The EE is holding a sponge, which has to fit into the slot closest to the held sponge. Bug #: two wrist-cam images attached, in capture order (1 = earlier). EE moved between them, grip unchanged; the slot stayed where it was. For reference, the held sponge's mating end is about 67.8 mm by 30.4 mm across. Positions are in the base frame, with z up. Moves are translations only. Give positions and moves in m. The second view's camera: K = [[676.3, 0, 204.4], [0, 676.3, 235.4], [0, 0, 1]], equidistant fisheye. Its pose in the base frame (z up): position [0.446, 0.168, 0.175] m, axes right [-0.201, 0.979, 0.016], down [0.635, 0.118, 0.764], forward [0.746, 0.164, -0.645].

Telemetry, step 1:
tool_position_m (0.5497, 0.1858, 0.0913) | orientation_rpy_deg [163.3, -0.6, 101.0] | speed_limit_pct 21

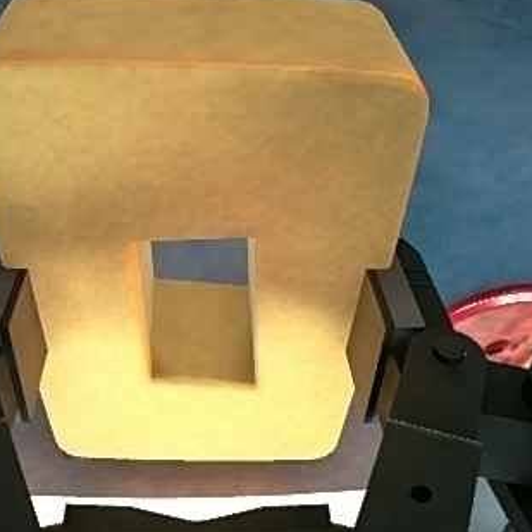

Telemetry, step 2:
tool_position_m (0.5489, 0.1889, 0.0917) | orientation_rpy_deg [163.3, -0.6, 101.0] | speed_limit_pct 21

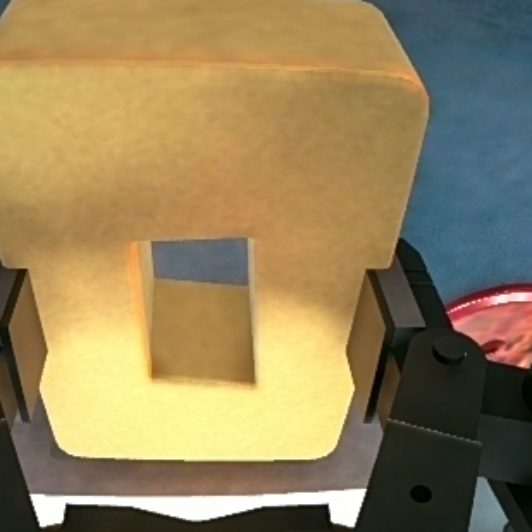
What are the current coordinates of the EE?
(0.5489, 0.1889, 0.0917)
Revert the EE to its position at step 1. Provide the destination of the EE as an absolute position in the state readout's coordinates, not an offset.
(0.5497, 0.1858, 0.0913)
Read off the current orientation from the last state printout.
[163.3, -0.6, 101.0]
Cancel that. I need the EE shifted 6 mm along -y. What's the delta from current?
(0.0000, -0.0060, 0.0000)
